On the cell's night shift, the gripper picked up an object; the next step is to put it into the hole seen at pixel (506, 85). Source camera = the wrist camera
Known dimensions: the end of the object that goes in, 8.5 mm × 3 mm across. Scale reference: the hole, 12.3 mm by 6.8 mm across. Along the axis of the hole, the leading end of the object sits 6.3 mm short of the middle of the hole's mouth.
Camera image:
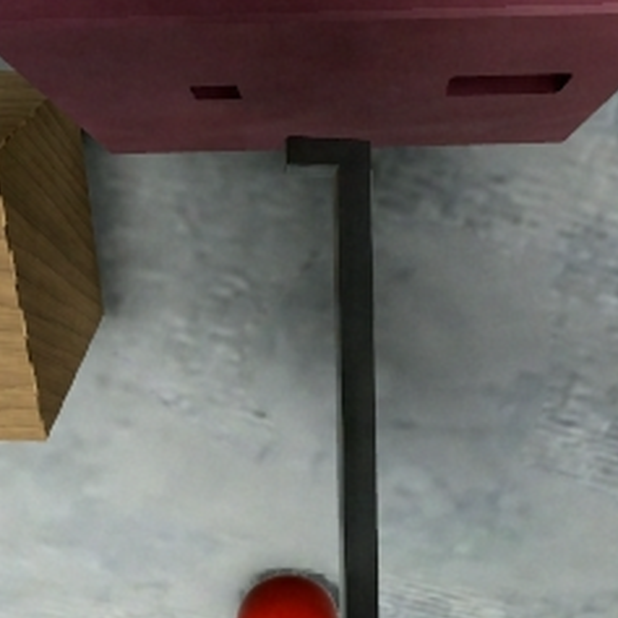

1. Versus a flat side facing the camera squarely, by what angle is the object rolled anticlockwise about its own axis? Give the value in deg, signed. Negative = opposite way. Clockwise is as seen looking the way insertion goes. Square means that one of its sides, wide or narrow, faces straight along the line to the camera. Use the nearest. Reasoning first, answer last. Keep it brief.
Across its leading end, its midline runs from [283, 140] to [368, 144]
Square to the camera, that would run from [283, 143] to [369, 141]
So it's rolled about 11° clockwise
=> -11

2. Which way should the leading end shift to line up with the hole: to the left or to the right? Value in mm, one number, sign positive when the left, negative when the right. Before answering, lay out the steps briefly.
Leading end at [326, 142], hole at [506, 85]
Gap along the axis ≈ 6.3 mm
Pushed straight in, it lands at [324, 75]
Its miss has a component of 181.6 px to the left
Scale that way ≈ 10.0 px/mm
Offset = 181.6 / 10.0 = 18.2 mm
=> -18.2

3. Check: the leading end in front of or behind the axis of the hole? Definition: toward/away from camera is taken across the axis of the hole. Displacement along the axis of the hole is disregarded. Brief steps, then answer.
Leading end at [326, 142], hole at [506, 85]
Gap along the axis ≈ 6.3 mm
Pushed straight in, it lands at [324, 75]
Its miss has a component of 19.2 px toward the viewer
Scale that way ≈ 2.98 px/mm
Offset = 19.2 / 2.98 = 6.4 mm
=> In front

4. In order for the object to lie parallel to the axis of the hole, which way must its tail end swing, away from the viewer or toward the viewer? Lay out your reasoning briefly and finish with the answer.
If it were straight, the object would be seen about 77° from end-on
It's seen about 70° from end-on
Its tail end leans 77 - 70 = 7° toward the viewer, so its leading end points away from the viewer
=> Away
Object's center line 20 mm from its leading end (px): [329, 344]
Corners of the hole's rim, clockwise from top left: [450, 76], [575, 73], [558, 93], [442, 96]
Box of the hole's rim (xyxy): [442, 73, 575, 96]
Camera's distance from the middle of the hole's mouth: 10.1 cm
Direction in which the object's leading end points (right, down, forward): [-0.02, -1.00, 0.00]
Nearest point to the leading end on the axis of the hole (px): [506, 148]
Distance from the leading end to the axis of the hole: 19.3 mm
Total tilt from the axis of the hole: 7°
